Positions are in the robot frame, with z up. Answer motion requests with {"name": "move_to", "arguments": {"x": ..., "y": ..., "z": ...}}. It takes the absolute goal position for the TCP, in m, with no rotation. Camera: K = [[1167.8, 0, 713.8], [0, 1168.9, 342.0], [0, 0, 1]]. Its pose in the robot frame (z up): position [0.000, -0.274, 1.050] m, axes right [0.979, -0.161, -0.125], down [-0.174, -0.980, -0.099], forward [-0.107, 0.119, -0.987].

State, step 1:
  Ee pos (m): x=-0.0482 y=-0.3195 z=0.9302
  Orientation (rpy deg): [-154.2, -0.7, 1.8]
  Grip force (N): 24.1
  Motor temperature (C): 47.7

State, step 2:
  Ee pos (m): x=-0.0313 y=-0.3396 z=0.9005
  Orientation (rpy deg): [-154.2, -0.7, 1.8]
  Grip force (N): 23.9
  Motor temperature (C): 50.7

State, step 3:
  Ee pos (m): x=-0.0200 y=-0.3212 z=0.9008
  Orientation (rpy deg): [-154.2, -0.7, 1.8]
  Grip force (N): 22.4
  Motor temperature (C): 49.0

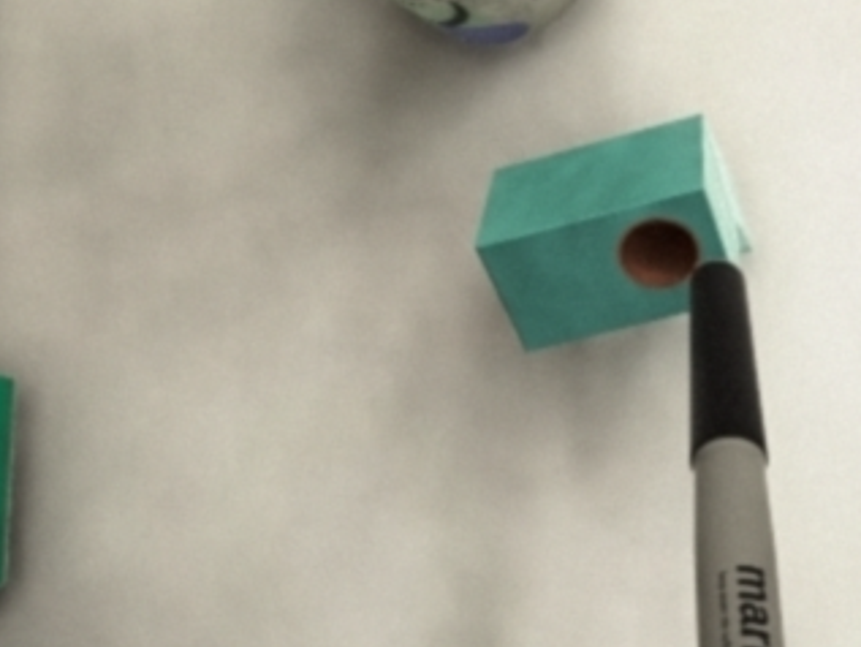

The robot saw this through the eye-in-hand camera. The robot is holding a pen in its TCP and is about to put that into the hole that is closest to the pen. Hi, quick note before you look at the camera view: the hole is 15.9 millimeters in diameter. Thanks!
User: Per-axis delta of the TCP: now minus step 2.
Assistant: x=0.0113 y=0.0184 z=0.0003
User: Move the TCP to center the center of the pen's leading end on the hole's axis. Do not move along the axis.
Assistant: {"name": "move_to", "arguments": {"x": -0.0325, "y": -0.3235, "z": 0.8986}}
